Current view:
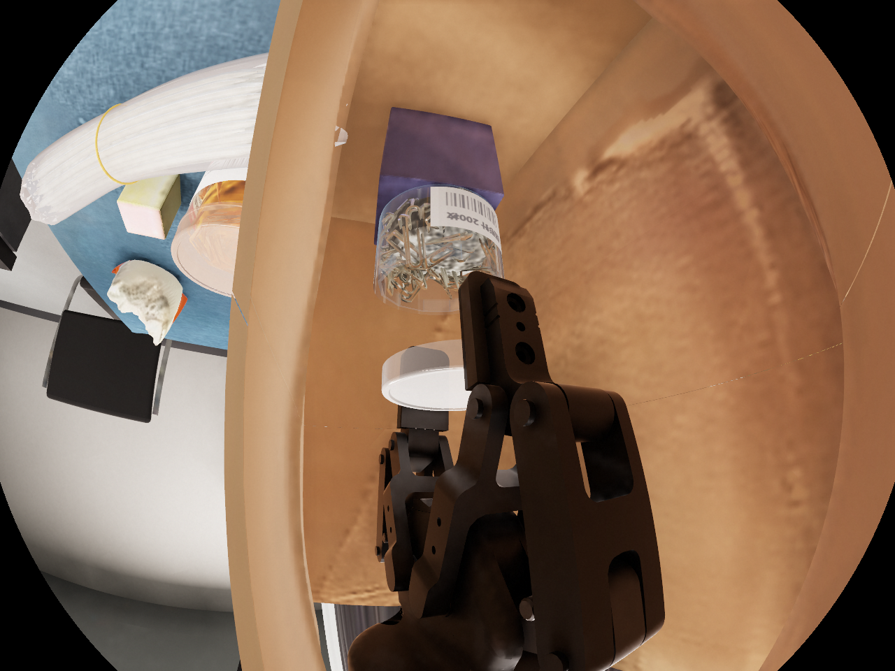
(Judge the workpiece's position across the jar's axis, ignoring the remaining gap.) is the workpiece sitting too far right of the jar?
yes
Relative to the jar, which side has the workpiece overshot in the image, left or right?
Right
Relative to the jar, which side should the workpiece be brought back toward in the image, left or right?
Left
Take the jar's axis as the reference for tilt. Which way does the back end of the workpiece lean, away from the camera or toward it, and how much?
Toward the camera, 7.1 degrees.
